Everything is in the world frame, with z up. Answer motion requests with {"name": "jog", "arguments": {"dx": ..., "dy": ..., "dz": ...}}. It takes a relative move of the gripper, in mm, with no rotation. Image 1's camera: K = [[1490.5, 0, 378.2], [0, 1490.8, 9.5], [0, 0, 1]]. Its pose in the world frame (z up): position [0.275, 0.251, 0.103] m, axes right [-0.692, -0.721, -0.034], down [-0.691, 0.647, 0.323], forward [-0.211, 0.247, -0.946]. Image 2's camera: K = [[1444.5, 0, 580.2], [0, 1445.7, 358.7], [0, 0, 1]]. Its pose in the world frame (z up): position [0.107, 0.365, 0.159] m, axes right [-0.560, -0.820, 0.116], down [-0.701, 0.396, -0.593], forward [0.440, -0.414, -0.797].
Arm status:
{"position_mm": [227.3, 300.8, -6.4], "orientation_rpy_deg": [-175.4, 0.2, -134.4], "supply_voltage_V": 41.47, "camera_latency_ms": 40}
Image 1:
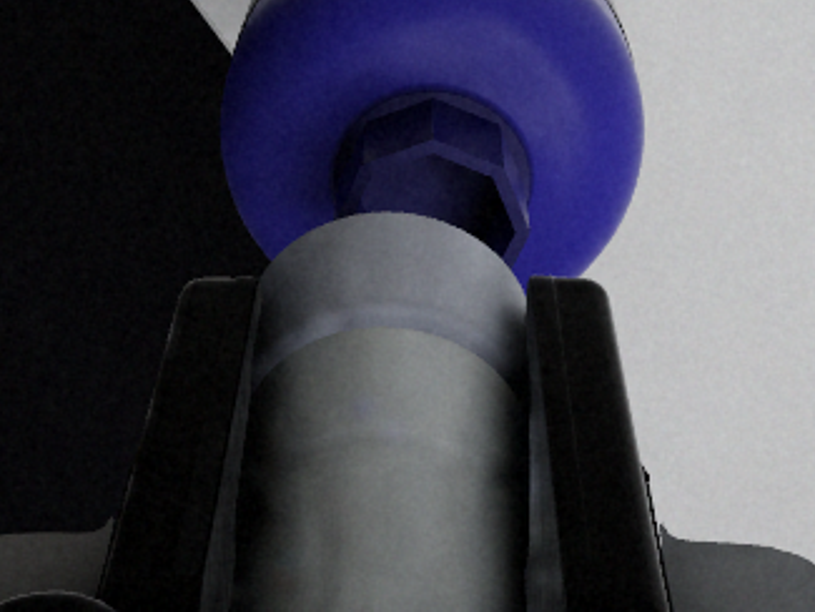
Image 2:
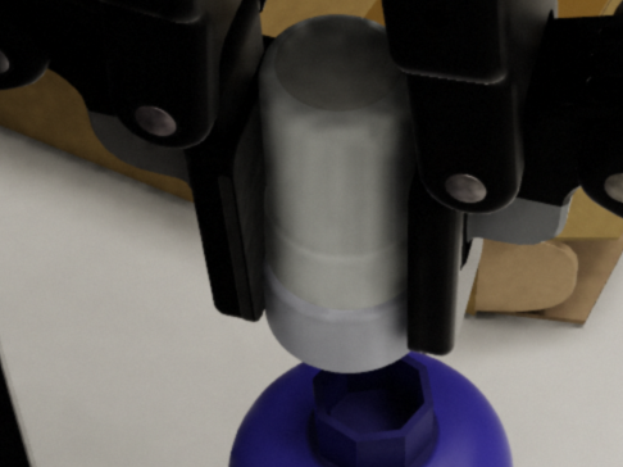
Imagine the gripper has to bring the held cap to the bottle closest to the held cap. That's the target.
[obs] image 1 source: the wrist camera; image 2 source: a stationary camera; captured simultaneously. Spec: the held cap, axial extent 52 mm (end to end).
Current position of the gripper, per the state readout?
[227.3, 300.8, -6.4]

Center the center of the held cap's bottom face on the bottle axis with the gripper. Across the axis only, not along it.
{"name": "jog", "arguments": {"dx": -2.9, "dy": -2.3, "dz": 0.0}}

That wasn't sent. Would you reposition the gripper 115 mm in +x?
{"name": "jog", "arguments": {"dx": 115.0, "dy": 0.0, "dz": 0.0}}
